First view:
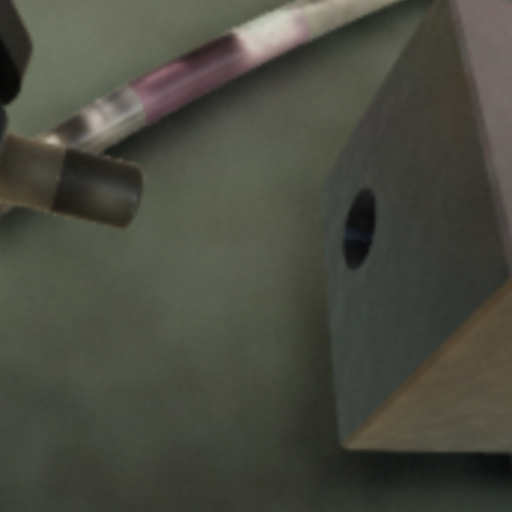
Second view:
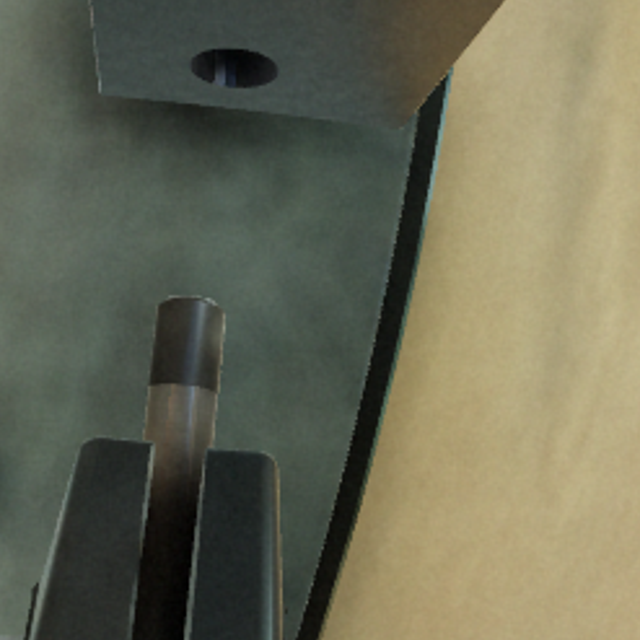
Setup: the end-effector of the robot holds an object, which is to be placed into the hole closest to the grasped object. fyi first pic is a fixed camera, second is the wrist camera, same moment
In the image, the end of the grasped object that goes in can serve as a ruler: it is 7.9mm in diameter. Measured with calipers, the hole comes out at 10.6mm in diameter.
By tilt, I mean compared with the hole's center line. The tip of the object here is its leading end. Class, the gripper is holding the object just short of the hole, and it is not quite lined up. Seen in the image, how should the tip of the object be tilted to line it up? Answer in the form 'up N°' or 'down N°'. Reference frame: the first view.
up 5°
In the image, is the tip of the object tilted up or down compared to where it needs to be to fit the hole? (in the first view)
down
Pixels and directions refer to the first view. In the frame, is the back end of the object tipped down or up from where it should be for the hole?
up
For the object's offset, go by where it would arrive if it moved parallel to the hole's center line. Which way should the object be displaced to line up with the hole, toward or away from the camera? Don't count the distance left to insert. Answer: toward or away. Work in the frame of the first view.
toward
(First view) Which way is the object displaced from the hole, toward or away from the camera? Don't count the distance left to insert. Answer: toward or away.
away
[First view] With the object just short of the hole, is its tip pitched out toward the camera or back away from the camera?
Back away from the camera
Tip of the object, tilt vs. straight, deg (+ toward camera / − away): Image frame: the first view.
-6°
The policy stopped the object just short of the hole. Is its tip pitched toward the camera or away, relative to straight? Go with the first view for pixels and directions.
Its tip is pitched away from the camera.
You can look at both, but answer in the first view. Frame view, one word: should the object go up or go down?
up
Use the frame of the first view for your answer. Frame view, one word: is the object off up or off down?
down
